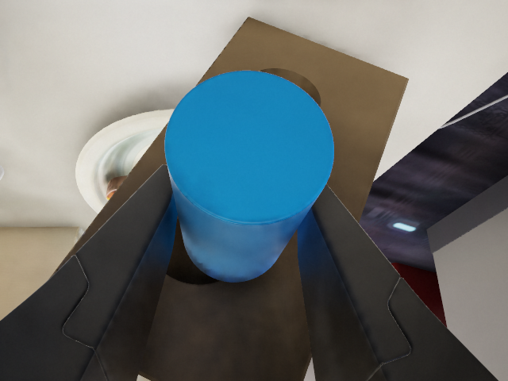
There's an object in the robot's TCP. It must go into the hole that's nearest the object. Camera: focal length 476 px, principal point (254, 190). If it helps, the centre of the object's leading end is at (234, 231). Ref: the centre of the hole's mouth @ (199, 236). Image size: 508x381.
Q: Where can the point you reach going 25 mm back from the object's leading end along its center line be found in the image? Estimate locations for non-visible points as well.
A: (238, 204)
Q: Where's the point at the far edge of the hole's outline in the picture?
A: (206, 194)
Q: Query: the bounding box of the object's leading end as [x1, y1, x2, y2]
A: [183, 184, 284, 282]
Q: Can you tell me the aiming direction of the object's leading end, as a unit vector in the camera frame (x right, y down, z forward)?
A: [-0.09, 0.34, 0.94]
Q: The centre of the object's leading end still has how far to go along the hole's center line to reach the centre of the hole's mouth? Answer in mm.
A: 5.5 mm
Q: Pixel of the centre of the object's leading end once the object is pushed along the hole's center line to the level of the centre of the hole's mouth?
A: (232, 240)
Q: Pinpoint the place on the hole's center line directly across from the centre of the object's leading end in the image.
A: (200, 227)
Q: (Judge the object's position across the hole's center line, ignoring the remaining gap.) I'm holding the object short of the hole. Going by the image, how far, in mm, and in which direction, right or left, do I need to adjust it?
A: 9.7 mm, left
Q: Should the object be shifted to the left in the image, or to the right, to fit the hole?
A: It should be shifted to the left.
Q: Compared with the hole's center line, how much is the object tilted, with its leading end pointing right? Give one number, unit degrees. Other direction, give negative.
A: 1
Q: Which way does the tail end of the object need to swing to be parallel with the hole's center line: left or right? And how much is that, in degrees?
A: 1 degree right
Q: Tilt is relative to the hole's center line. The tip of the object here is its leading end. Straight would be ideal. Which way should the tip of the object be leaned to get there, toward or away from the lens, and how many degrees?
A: Toward the lens, 14°
